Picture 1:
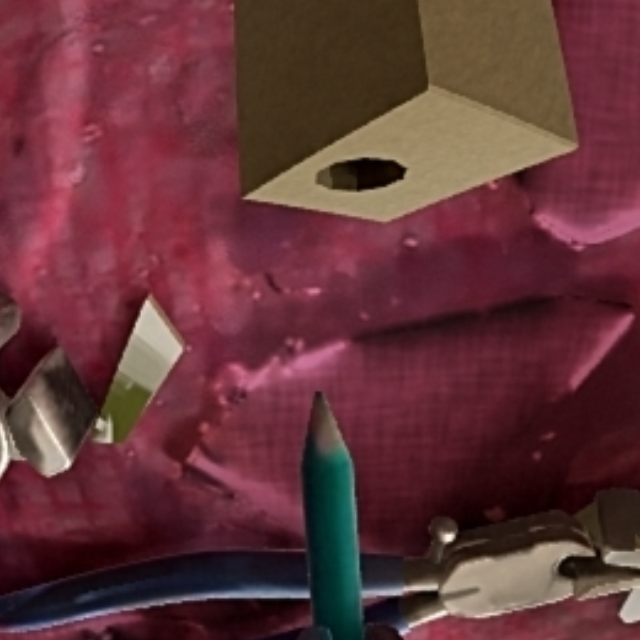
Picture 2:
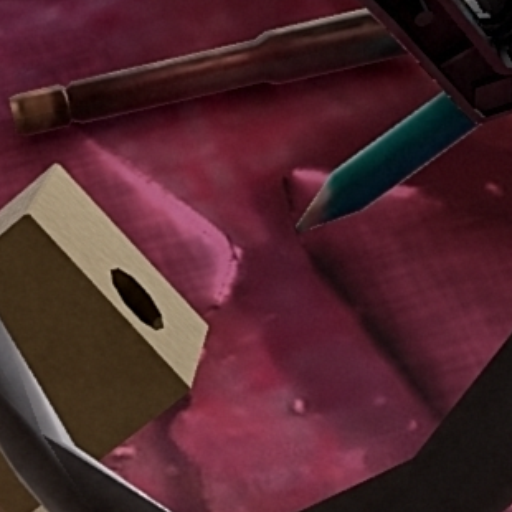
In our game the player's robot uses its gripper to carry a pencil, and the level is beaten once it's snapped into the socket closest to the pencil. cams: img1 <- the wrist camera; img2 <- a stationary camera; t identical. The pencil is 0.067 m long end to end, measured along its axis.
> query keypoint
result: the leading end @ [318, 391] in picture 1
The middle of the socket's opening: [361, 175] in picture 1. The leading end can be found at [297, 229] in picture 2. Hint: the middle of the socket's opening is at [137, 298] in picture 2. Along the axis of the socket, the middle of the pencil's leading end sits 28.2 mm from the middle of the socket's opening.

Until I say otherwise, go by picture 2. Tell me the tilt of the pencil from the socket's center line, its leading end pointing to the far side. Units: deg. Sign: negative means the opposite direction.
-2
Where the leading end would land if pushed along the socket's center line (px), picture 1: [304, 184]
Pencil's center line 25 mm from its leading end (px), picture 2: [434, 130]
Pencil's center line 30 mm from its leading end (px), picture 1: [334, 618]
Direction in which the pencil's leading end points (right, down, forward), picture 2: [-0.72, 0.59, 0.35]
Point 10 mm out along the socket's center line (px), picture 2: [184, 261]
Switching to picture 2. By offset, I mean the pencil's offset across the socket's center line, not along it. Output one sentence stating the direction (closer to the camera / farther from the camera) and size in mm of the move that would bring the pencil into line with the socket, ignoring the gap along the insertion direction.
Move it 3.5 mm farther from the camera.
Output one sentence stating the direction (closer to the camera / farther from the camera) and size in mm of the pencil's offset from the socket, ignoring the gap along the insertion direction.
The pencil is 3.5 mm closer to the camera.
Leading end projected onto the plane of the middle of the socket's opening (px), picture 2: [159, 338]
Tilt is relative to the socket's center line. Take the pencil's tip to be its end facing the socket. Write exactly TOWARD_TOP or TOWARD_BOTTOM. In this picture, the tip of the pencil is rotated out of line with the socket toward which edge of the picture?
TOWARD_TOP
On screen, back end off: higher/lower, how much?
Lower, 2°
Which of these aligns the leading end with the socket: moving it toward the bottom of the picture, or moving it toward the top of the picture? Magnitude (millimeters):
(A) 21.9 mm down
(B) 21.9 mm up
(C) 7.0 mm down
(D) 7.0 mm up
D
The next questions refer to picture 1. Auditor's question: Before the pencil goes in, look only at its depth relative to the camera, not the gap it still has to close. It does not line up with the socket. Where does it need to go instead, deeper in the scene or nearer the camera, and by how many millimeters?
Nearer the camera, 1.8 mm
